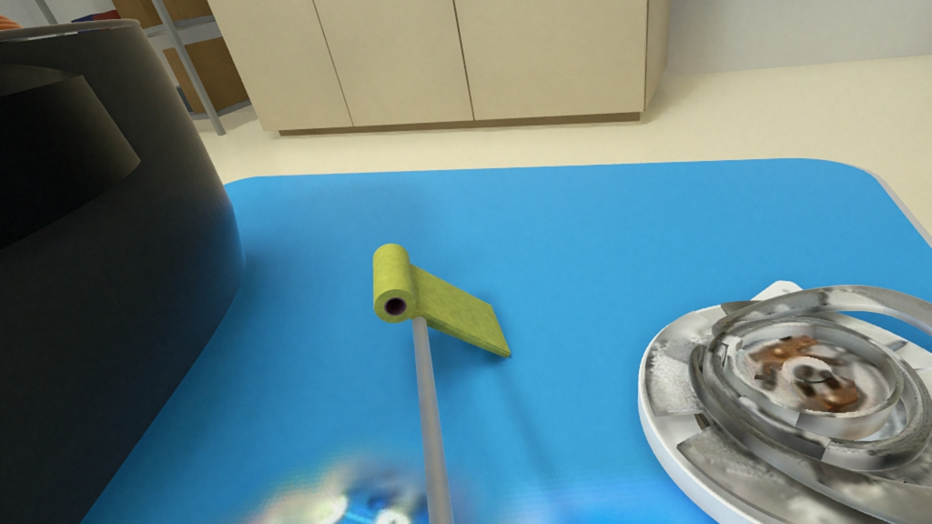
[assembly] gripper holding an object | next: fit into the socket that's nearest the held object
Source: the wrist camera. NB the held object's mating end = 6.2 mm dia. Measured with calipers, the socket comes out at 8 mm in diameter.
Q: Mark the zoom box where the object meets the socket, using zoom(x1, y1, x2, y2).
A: zoom(360, 270, 470, 380)
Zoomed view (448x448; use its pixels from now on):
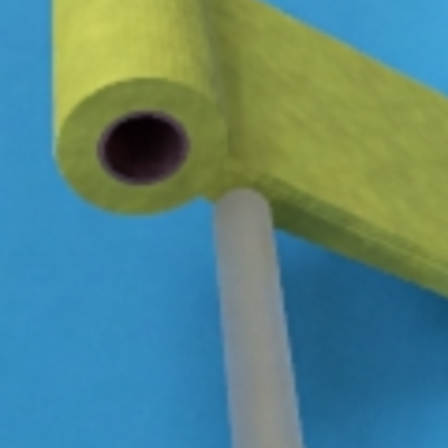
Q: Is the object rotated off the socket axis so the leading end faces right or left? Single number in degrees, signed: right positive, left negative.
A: 1
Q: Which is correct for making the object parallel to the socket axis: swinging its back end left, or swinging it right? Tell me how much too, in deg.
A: Right, 1°
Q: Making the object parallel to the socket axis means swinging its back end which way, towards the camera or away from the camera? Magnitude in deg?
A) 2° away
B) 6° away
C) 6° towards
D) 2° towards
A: B
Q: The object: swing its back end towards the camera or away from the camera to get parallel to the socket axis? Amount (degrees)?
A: Away, 6°
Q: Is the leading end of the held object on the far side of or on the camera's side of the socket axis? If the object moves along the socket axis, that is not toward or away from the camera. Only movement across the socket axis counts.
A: Far side
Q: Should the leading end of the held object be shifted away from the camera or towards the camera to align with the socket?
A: Towards
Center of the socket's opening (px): [143, 148]
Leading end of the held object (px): [241, 211]
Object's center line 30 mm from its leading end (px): [262, 390]
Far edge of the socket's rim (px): [147, 179]
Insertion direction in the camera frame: [-0.19, -0.50, 0.85]
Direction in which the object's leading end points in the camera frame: [-0.16, -0.42, 0.89]
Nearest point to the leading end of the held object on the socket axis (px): [144, 156]
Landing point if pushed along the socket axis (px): [239, 202]
